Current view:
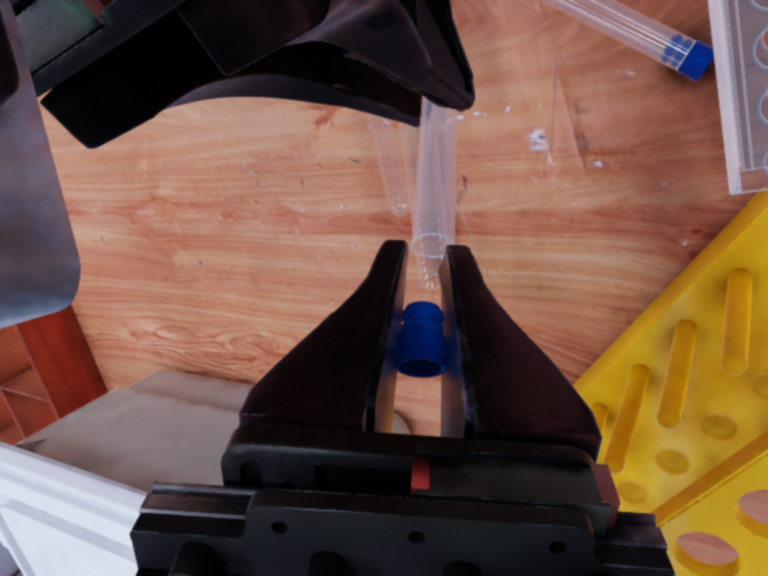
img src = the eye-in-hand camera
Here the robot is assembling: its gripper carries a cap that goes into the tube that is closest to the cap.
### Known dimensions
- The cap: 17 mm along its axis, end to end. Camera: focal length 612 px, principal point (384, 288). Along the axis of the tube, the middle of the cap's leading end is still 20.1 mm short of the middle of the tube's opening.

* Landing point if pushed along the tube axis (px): (426, 245)
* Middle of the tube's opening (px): (433, 246)

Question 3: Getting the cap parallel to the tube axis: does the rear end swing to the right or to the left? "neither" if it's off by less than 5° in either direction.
neither

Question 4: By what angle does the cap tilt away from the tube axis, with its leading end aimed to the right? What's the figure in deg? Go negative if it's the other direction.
-1

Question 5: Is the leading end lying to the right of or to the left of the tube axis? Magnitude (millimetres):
Left, 2 mm

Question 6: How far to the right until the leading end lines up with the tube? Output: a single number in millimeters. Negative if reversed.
2
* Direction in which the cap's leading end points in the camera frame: [0.07, -0.87, 0.49]
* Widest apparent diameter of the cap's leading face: 41 px
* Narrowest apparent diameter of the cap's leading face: 19 px
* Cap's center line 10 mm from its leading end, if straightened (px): (421, 344)
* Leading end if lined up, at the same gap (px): (430, 310)
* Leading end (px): (422, 309)
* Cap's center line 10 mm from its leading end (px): (421, 344)
